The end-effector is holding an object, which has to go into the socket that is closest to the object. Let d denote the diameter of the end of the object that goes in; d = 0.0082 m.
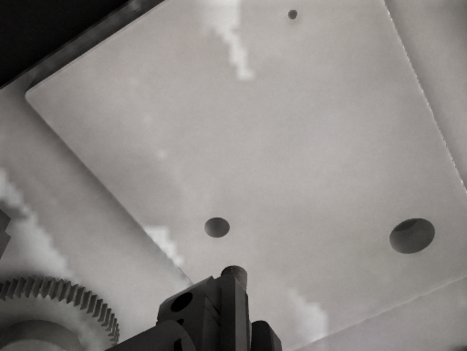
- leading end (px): [234, 275]
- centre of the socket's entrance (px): [216, 227]
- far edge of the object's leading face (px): [234, 285]
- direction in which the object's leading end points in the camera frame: [0.08, -0.50, 0.86]
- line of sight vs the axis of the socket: 38 degrees
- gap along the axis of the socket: 29.7 mm
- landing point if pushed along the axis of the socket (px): [229, 217]

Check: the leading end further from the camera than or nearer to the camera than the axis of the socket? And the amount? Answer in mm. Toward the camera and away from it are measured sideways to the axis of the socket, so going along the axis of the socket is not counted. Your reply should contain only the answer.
nearer, 4.5 mm

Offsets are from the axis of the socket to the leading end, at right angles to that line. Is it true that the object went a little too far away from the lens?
No

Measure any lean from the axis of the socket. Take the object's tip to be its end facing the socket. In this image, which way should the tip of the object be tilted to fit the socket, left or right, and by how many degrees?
Left, 7 degrees

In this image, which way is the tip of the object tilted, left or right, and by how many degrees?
Right, 7 degrees
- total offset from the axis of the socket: 6.6 mm
